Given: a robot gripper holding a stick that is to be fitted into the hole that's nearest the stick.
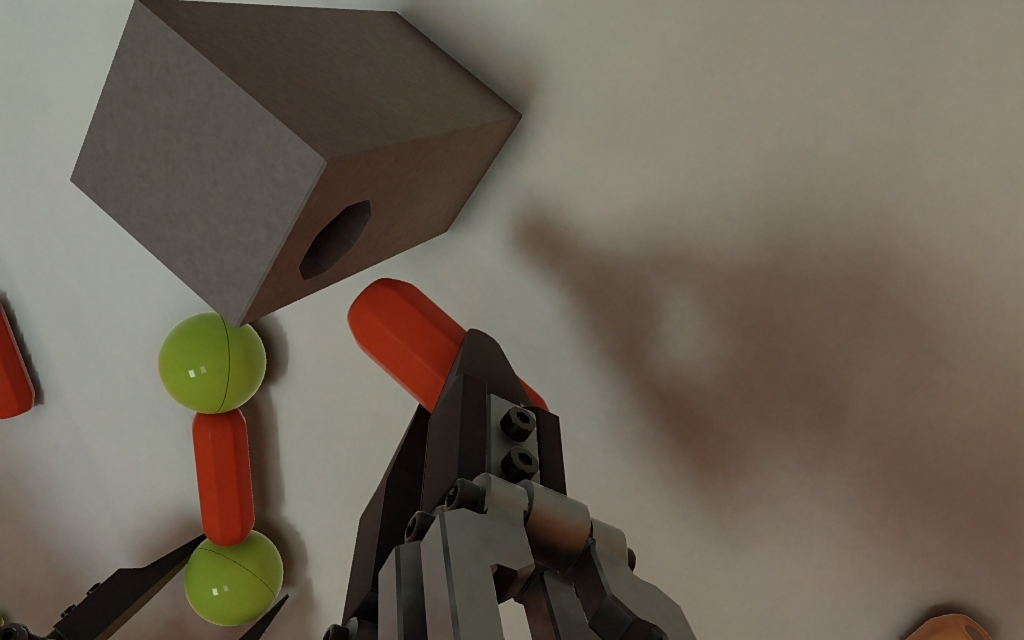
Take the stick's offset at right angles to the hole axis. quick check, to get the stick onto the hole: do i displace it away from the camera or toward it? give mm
toward the camera, 7 mm
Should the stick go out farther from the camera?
No
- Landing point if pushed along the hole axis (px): (328, 265)
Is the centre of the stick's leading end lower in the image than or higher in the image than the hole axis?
Lower
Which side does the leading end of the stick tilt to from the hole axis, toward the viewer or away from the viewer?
Away
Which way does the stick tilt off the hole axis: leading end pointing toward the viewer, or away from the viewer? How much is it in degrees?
Away, 4°
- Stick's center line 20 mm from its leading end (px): (431, 357)
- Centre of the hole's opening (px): (336, 240)
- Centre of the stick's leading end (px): (366, 298)
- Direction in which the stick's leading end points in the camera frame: [-0.75, -0.64, 0.17]
